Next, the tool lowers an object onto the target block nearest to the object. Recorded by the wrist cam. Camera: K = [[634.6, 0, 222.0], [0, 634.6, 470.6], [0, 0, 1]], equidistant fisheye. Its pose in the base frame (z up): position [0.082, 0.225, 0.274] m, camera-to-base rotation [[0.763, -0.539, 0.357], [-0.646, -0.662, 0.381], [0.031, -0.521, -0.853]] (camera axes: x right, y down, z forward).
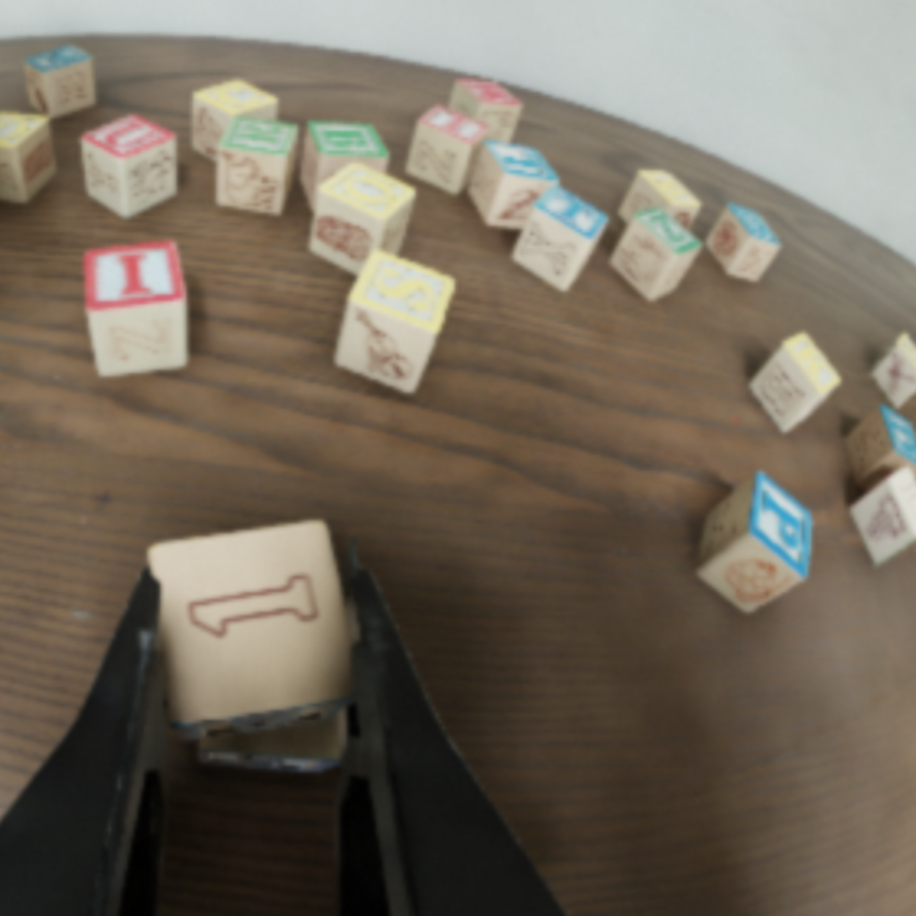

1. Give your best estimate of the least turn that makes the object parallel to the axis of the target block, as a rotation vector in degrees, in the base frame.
[0, 4, 0]
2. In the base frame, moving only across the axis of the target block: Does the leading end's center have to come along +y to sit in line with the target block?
No
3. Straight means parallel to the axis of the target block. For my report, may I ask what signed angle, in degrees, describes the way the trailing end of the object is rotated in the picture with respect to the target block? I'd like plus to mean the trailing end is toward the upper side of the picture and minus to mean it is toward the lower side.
-3°
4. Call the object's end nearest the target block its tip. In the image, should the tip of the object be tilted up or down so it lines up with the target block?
down
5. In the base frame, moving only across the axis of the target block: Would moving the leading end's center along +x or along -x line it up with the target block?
+x
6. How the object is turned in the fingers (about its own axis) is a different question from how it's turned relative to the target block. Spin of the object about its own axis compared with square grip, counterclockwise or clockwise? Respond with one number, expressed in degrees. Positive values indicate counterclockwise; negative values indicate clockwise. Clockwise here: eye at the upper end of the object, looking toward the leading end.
+10
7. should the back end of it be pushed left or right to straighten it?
right
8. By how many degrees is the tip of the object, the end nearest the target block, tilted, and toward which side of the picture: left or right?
3° to the right
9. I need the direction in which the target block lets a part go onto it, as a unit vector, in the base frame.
[0.00, 0.00, -1.00]
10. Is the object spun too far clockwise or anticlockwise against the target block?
anticlockwise
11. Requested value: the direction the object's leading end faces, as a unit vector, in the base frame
[0.07, 0.01, -1.00]
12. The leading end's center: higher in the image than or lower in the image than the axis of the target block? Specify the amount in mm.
Higher, 4.7 mm
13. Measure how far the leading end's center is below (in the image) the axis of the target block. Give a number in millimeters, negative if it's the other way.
-4.7
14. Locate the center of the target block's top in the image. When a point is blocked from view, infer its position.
x=278, y=685
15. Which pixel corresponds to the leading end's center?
x=248, y=657
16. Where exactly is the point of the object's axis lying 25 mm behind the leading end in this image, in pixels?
x=252, y=626
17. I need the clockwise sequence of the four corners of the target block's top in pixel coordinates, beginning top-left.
x=217, y=610, x=348, y=623, x=341, y=762, x=201, y=750
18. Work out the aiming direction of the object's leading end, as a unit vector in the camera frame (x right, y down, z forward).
[0.02, 0.48, 0.88]
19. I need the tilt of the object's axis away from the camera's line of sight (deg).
12°
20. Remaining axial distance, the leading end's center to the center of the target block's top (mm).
Hard to tell when looking along the axis: about 0 to 15 mm. A side view would help.
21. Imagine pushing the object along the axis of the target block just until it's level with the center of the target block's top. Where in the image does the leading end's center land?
x=246, y=664
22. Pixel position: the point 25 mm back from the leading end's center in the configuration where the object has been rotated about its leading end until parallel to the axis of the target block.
x=259, y=618
